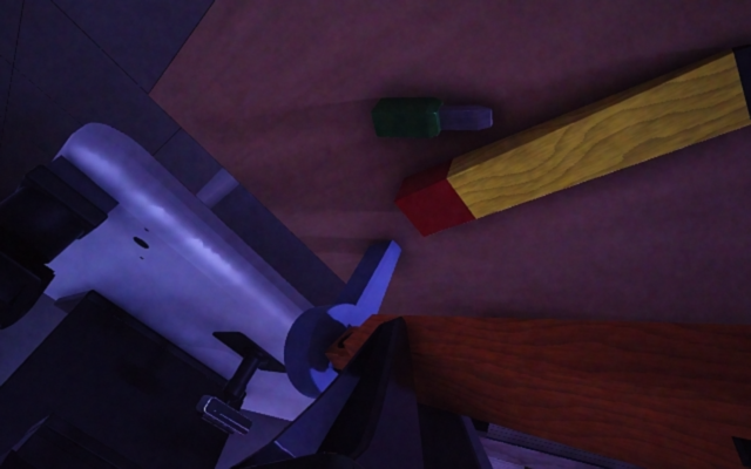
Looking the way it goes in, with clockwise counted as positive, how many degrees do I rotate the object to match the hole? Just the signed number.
-18
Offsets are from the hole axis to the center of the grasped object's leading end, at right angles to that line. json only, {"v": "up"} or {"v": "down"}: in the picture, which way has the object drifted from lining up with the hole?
{"v": "up"}
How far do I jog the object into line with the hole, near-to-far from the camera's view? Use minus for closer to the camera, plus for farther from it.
+5.9 mm
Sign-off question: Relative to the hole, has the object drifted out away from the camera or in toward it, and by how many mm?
In toward the camera, 5.9 mm
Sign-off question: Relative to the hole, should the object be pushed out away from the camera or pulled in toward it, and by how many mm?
Out away from the camera, 5.9 mm
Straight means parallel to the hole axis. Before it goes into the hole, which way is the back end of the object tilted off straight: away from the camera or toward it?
The back end is tilted 7° toward the camera.
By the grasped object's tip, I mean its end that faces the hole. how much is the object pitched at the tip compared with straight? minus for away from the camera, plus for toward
-7°
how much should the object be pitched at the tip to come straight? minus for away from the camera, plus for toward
+7°
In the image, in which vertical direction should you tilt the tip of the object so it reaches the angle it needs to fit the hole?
Down
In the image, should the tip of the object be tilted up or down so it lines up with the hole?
down
